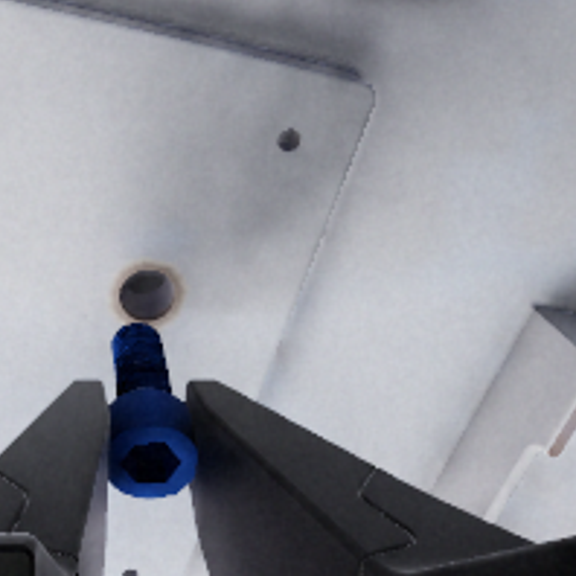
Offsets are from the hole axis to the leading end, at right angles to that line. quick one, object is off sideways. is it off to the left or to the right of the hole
to the left

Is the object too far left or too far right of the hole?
left

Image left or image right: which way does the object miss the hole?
Image left

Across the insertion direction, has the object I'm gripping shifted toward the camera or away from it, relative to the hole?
It has shifted away from the camera.

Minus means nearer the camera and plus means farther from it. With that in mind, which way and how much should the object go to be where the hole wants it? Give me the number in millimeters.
-3.9 mm

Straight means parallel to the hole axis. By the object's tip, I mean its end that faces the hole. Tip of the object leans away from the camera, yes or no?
No
